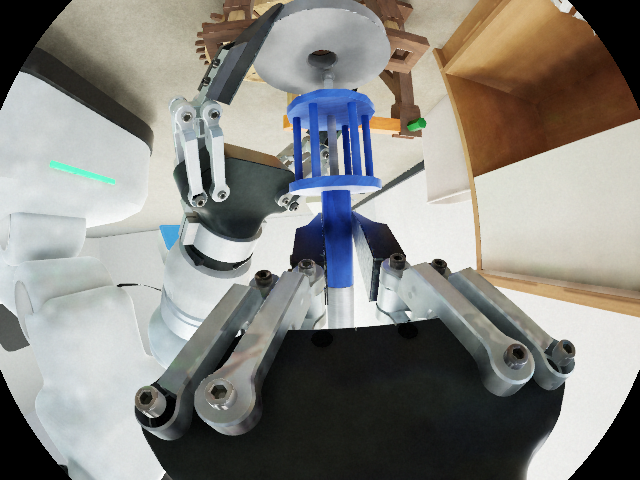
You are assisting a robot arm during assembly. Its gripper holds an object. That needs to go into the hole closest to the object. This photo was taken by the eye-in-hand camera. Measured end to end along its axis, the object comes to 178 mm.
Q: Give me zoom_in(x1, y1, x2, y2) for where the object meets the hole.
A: zoom_in(300, 30, 400, 130)
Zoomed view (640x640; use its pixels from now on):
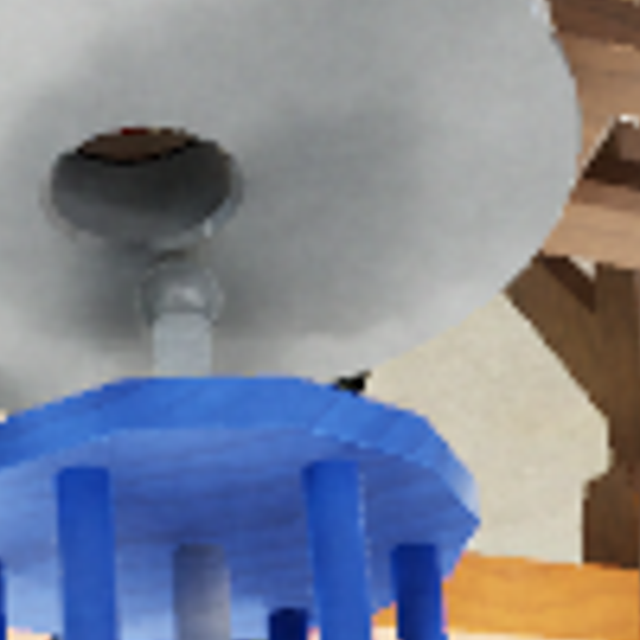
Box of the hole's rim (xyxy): [46, 130, 238, 249]
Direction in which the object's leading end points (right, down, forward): [-0.05, -0.99, -0.11]
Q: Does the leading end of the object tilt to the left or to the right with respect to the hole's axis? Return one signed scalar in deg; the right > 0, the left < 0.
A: 2
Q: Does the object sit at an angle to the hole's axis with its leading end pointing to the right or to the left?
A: Right
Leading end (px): (175, 267)
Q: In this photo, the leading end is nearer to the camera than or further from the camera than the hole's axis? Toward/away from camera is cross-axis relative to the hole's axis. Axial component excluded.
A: Further
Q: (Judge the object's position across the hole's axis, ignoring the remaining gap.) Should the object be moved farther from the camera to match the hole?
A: No
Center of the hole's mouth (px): (142, 192)
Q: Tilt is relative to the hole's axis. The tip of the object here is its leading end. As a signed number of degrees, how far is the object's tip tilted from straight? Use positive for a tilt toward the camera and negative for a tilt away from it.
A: +6°
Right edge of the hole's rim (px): (238, 184)
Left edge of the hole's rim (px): (46, 204)
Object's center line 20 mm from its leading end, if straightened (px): (195, 427)
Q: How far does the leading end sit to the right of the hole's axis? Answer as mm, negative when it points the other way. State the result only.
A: 2
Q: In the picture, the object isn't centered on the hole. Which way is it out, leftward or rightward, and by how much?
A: Rightward, 2 mm
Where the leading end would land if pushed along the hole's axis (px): (173, 251)
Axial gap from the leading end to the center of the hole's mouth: 2 mm
